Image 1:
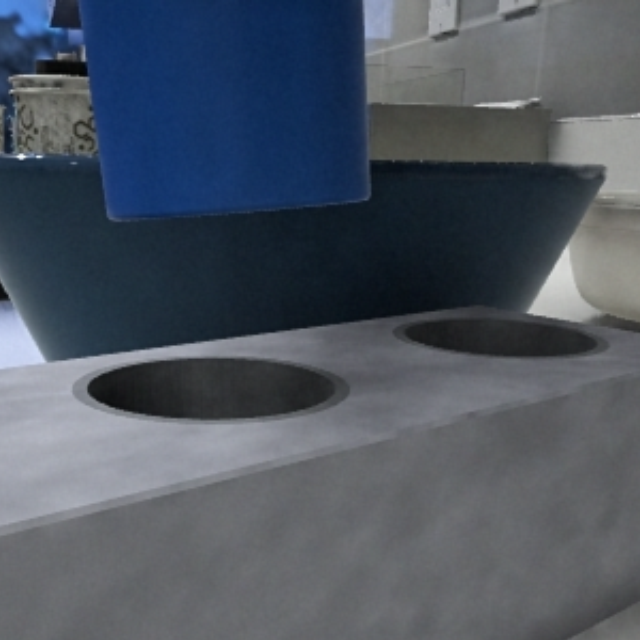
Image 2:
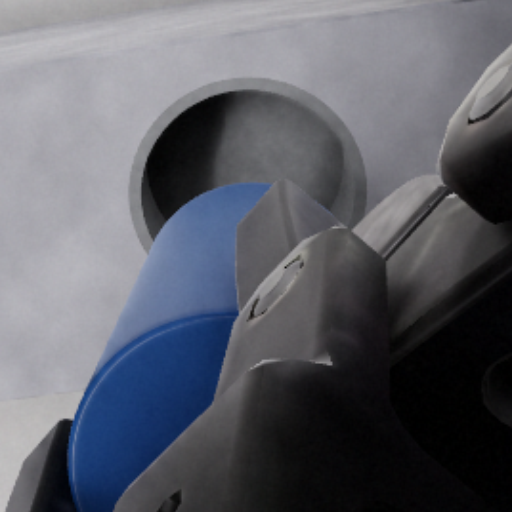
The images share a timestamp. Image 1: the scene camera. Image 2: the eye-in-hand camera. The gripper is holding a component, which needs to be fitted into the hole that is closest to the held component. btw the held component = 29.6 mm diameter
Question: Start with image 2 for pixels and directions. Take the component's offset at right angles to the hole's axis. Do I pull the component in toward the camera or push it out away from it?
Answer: Pull it in toward the camera, 7 mm.

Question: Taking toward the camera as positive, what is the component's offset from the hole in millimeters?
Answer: -7 mm

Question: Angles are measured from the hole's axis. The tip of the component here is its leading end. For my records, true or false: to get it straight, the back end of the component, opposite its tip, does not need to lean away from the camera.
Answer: False

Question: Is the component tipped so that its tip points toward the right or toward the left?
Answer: Its tip points toward the right.

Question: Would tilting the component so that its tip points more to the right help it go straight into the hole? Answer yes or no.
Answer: no

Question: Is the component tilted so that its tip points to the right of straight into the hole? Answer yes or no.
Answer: yes
